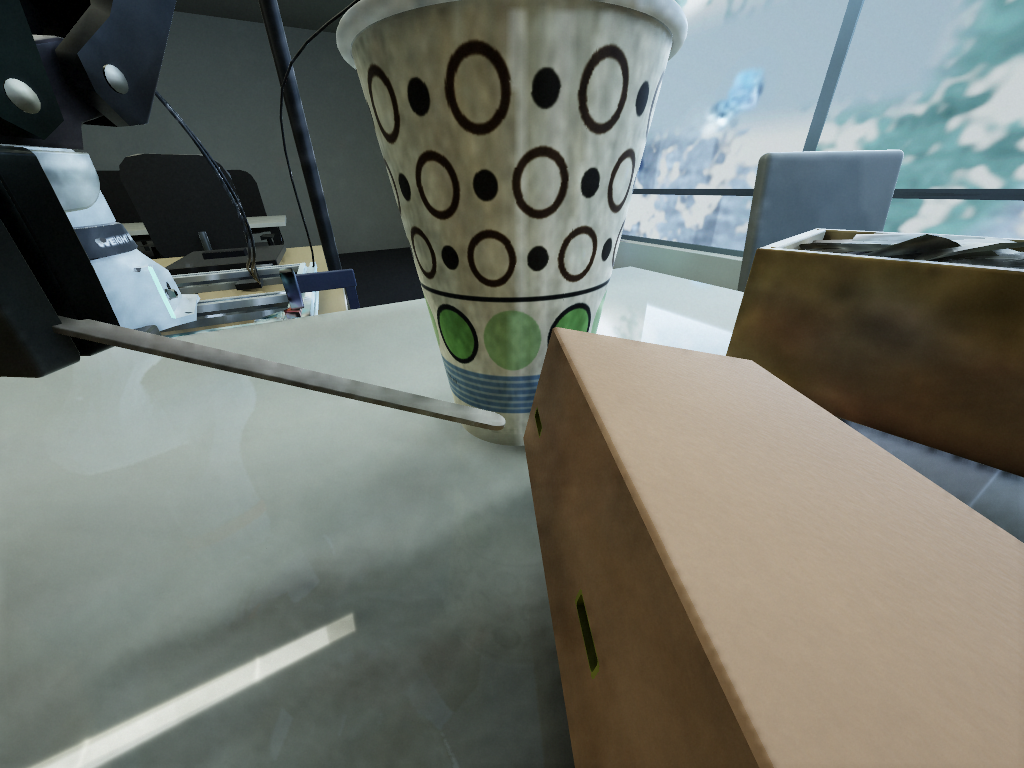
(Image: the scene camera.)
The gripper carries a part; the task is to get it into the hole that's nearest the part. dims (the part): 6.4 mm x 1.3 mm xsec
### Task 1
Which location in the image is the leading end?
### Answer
(505, 423)

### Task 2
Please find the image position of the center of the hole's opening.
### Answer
(538, 421)

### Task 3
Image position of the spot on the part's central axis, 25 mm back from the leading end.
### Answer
(393, 398)

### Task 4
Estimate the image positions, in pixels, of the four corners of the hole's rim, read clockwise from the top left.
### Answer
(537, 407), (541, 427), (539, 436), (534, 416)

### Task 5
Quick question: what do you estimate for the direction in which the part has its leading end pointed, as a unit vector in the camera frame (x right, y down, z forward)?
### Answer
[0.96, 0.23, 0.13]

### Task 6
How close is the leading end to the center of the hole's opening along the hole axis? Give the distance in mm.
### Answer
6.3 mm

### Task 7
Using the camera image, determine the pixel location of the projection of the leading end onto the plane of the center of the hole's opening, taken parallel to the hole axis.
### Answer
(532, 427)

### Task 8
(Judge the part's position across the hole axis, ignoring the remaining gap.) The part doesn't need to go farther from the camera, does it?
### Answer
No, it doesn't.

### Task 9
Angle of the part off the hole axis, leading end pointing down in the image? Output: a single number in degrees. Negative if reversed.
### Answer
6

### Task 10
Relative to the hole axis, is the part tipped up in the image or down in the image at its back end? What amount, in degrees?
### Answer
6° up

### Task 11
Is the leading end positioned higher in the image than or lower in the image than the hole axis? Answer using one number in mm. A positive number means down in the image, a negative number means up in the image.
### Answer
1.4

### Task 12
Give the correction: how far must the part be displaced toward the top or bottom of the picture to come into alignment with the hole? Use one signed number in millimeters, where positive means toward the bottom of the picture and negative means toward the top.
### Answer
-1.4 mm

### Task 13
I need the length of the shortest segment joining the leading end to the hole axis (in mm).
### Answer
4.9
